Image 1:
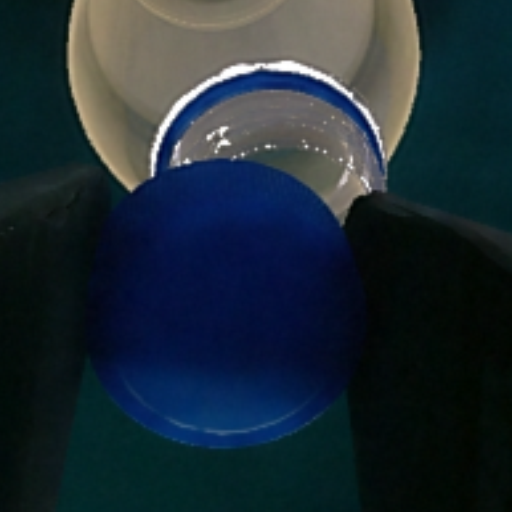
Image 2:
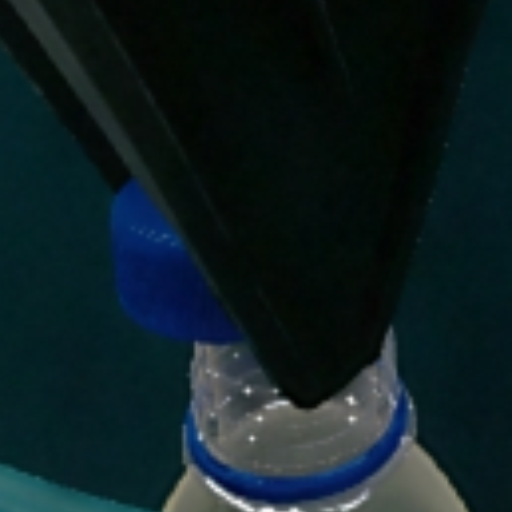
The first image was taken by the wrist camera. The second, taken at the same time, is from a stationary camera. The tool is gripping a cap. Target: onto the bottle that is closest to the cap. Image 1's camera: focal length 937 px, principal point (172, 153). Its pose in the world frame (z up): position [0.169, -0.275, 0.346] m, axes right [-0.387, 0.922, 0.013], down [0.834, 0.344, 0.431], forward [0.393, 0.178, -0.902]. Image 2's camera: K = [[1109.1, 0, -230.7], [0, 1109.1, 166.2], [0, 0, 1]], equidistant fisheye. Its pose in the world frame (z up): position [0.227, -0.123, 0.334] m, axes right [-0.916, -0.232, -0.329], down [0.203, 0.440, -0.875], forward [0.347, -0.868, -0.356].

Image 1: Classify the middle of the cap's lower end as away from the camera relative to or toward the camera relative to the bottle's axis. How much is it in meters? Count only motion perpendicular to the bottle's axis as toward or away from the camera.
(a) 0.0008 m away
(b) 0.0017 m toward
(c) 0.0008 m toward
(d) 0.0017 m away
d
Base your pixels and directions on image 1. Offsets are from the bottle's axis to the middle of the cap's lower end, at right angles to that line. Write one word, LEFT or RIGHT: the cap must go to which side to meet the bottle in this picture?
RIGHT
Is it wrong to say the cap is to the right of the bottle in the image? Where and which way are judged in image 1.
Yes
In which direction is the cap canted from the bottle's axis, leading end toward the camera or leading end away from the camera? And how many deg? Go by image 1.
away, 4.8°
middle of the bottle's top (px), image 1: (281, 230)
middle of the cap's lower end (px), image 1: (220, 279)
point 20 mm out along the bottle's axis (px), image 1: (305, 330)
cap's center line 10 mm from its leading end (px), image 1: (224, 324)
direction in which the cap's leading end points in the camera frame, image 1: [0.01, -0.36, 0.93]
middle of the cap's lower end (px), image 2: (233, 279)
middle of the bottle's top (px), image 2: (289, 332)
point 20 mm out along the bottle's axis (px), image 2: (271, 194)
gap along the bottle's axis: 0.0057 m
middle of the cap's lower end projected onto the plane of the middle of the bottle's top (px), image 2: (239, 315)
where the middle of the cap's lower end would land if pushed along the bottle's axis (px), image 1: (217, 253)
